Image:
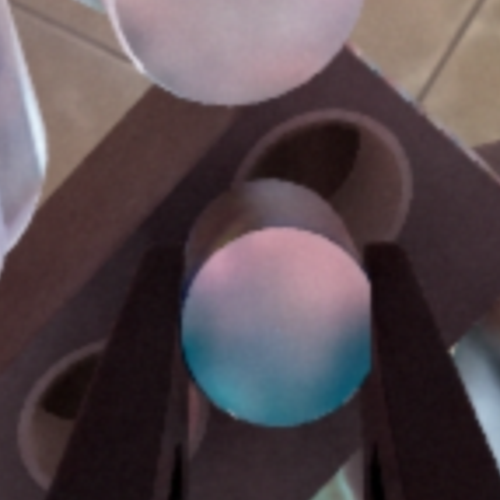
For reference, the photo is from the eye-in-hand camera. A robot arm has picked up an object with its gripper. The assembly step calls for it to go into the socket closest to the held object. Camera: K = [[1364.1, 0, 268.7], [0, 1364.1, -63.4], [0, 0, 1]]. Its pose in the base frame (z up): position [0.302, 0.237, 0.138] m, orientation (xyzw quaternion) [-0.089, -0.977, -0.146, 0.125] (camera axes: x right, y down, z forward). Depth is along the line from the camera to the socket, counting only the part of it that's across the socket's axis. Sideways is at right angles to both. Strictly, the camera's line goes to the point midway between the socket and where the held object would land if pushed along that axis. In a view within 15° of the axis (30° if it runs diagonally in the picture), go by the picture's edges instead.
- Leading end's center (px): (268, 264)
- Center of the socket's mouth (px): (321, 199)
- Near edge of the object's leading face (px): (225, 191)
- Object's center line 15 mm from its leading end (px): (276, 305)
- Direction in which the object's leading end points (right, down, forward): [-0.05, 0.00, 1.00]
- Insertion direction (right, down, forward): [-0.27, -0.26, 0.93]
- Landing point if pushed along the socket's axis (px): (256, 243)
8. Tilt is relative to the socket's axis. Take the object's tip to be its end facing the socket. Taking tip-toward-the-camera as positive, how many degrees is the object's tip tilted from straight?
-20 degrees
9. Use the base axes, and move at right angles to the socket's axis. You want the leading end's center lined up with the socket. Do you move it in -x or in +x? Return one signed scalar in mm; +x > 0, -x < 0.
-7
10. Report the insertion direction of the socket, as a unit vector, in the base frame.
[0.00, 0.00, -1.00]
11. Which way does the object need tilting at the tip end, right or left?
Left
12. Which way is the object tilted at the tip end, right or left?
Right
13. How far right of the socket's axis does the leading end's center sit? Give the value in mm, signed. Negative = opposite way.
-8
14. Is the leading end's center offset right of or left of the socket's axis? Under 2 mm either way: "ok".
Left
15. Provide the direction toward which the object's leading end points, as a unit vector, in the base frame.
[-0.17, 0.30, -0.94]
